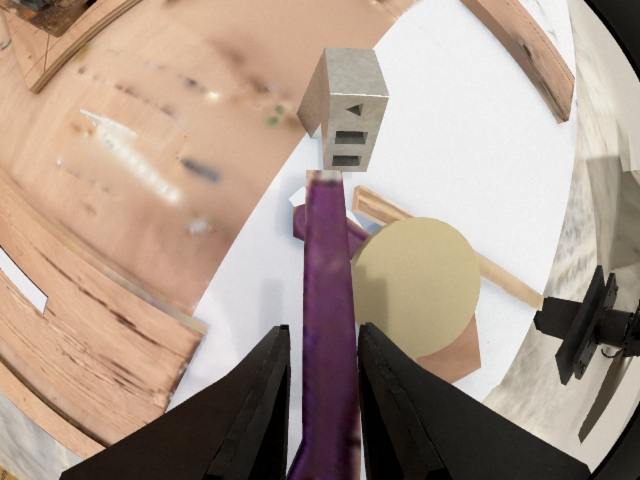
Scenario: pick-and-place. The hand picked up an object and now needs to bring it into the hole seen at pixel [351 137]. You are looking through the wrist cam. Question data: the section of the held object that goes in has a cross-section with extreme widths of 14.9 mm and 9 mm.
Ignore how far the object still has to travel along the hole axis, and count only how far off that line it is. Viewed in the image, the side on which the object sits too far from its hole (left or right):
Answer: Left
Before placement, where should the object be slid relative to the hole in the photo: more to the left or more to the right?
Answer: It should be slid more to the right.
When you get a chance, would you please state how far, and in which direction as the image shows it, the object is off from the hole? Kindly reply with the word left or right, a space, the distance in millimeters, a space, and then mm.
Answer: left 14 mm
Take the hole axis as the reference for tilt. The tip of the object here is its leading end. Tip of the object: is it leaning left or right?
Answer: Right.
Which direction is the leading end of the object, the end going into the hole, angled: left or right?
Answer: right
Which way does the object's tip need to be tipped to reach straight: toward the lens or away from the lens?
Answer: Away from the lens, by 4.9°.
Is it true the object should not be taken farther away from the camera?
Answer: No
